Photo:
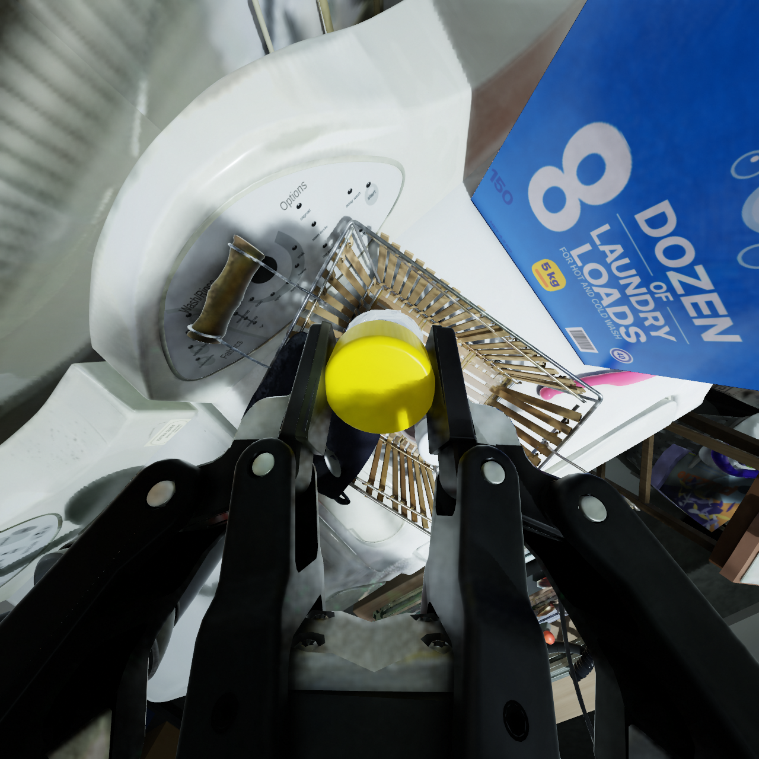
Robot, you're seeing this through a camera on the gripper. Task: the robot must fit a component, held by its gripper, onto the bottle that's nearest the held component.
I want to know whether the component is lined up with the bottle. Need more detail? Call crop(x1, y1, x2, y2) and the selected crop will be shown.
crop(300, 270, 460, 430)
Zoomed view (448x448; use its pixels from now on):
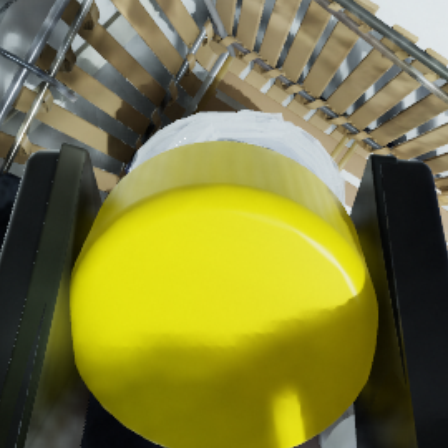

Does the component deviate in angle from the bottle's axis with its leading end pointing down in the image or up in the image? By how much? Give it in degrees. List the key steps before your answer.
Leading end at (225,276)
10 mm back along its center line: (223,316)
If it were straight, that would be at (222,290)
The difference has a component of 26.7 px down in the image
At about 8.5 px/mm, that's 26.7 / 8.5 = 3.1 mm
Its rear end leans asin(3.1 / 10) = 18° that way, so its leading end points up in the image
=> Up, 18°

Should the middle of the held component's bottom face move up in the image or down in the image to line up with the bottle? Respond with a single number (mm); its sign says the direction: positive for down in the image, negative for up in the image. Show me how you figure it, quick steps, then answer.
Leading end at (225,276), bottle at (252,219)
Gap along the axis ≈ 15.7 mm
Pushed straight on, it lands at (228,260)
Its miss has a component of 40.9 px down in the image
Scale that way ≈ 6.5 px/mm
Offset = 40.9 / 6.5 = 6.3 mm
=> -6.3

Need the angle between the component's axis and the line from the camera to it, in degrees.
28°

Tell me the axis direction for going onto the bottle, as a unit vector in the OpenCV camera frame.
[0.03, -0.21, 0.98]

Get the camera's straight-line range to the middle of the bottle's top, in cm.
9.5 cm

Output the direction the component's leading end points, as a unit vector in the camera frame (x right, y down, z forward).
[0.03, -0.51, 0.86]

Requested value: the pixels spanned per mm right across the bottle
6.6

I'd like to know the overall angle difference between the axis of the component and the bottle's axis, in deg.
18°
